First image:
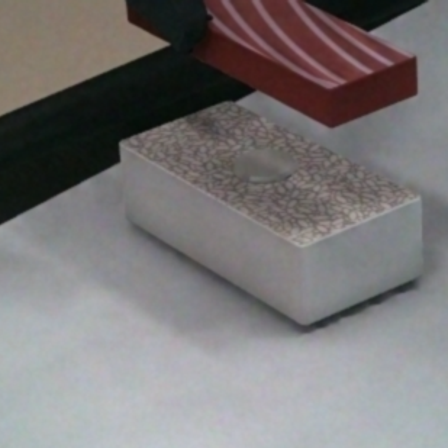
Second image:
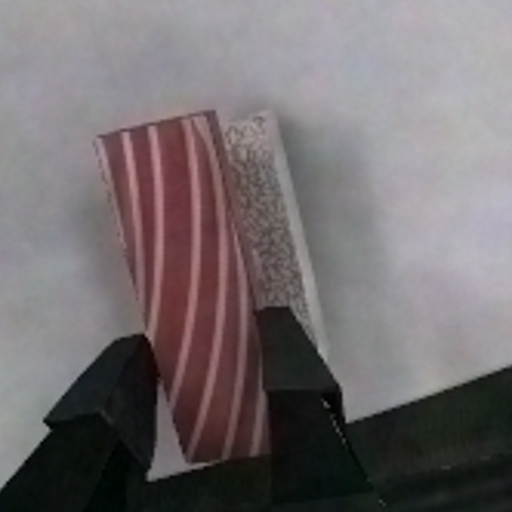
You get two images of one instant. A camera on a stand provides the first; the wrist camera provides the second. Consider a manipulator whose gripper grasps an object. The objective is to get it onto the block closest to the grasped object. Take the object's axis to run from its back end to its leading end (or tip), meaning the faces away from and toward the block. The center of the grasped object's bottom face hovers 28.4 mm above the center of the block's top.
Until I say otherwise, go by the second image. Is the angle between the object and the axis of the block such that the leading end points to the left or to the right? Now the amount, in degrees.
left, 0.6°
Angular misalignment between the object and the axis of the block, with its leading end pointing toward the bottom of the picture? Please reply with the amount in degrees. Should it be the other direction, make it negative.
1.1
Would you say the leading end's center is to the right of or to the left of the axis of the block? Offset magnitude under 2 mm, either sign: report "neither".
neither
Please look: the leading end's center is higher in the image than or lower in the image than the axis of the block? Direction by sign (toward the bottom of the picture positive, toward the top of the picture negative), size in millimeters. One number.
-3.8
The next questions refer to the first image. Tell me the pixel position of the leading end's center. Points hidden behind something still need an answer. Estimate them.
(267, 57)
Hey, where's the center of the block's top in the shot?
(264, 162)
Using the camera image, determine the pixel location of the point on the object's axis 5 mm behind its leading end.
(266, 37)
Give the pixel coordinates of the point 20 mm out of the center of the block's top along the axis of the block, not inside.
(260, 84)
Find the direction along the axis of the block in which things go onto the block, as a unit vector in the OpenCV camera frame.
[0.05, 0.88, 0.47]
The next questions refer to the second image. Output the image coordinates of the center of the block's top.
(229, 267)
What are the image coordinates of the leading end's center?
(204, 287)
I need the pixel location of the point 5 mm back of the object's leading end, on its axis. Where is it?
(199, 294)
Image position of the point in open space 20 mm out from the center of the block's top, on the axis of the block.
(213, 291)
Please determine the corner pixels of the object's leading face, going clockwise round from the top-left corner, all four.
(106, 132), (214, 104), (296, 431), (194, 446)
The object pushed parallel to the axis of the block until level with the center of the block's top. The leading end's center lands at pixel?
(228, 252)
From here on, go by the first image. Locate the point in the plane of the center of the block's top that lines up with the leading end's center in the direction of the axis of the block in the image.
(272, 168)
